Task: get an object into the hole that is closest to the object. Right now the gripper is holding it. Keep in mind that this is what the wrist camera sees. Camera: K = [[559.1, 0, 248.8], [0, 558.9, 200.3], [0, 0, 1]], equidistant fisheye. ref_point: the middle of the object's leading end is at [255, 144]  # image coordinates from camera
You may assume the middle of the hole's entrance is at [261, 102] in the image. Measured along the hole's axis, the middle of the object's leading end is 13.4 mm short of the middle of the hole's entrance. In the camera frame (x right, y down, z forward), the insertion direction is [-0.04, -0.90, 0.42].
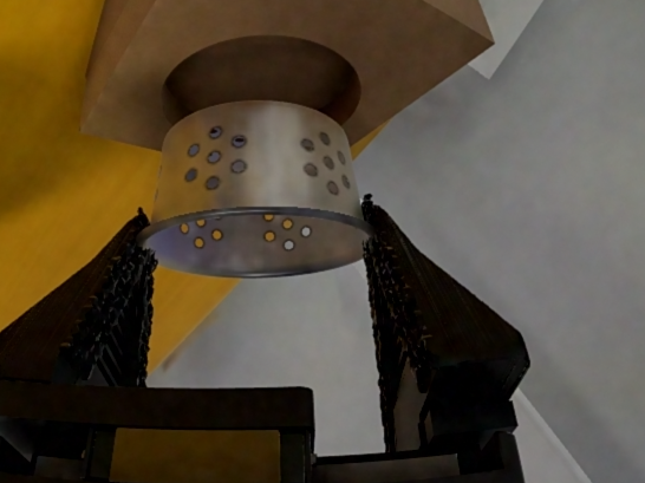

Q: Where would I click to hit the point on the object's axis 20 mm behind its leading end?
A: [256, 201]

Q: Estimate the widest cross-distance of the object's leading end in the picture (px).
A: 183

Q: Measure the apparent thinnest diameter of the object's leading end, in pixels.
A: 81

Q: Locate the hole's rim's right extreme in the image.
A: [360, 97]

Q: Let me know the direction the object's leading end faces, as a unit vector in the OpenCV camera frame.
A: [-0.02, -0.94, 0.35]

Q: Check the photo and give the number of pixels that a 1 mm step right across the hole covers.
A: 3.0

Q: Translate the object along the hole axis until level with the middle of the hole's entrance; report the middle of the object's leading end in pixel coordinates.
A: [253, 110]

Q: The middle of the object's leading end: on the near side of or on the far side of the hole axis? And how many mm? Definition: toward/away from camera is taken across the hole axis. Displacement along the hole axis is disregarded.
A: 4.5 mm to the far side

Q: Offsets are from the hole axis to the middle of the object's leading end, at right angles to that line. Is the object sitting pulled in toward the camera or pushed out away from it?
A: Pushed out away from the camera, 4.5 mm.

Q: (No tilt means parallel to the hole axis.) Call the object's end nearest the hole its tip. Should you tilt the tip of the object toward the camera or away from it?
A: away

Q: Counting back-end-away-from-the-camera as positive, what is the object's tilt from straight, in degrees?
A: 5 degrees

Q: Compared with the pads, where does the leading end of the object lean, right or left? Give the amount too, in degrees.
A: 0 degrees

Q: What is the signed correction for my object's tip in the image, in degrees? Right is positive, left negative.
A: -2°

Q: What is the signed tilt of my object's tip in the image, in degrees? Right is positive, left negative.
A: 2°
